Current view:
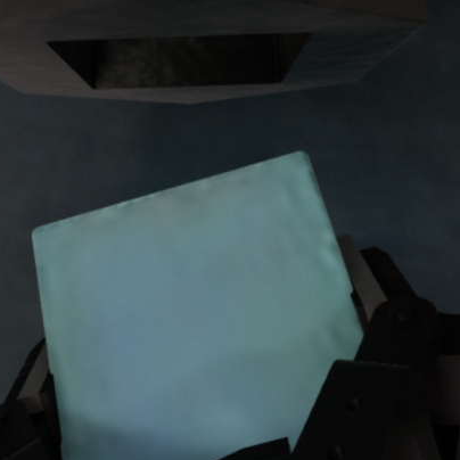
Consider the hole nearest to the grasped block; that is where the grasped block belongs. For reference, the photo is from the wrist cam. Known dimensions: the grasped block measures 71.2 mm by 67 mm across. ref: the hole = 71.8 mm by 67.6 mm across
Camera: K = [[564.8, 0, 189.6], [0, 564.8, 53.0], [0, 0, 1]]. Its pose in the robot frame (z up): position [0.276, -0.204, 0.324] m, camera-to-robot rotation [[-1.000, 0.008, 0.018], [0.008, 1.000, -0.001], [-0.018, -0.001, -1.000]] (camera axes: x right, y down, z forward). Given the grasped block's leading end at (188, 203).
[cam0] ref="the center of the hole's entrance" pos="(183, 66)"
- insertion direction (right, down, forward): [-0.03, -0.97, 0.25]
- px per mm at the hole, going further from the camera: 0.7
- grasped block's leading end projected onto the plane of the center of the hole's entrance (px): (185, 63)

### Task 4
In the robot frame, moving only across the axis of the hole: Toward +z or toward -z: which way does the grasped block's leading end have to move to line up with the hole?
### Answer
-z

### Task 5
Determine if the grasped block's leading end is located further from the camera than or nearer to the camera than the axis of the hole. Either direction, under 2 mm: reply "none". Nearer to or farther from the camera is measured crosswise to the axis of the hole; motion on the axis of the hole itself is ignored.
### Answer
nearer

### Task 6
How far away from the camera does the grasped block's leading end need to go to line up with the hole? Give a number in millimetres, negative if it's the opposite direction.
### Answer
4

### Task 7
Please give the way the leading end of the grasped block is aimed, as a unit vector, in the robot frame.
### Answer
[0.25, -0.89, -0.38]

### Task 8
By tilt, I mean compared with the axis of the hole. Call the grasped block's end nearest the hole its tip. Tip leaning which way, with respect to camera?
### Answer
Away from the camera.

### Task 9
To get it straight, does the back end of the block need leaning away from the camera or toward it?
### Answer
Away from the camera

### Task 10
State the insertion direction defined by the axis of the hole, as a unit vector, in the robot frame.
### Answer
[0.03, -0.97, -0.25]

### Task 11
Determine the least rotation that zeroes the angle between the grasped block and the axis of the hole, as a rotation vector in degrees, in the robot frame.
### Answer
[-8, 3, -13]

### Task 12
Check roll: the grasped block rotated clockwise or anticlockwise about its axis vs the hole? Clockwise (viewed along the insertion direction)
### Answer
anticlockwise
